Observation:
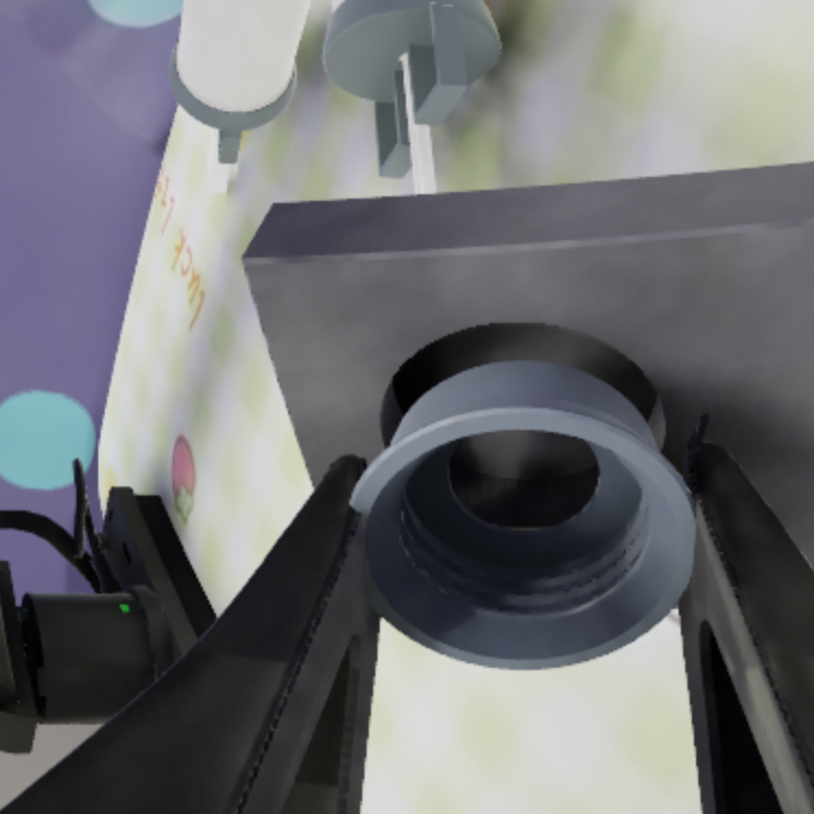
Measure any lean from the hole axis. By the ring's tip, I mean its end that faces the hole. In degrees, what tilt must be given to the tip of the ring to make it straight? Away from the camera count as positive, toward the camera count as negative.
-10°
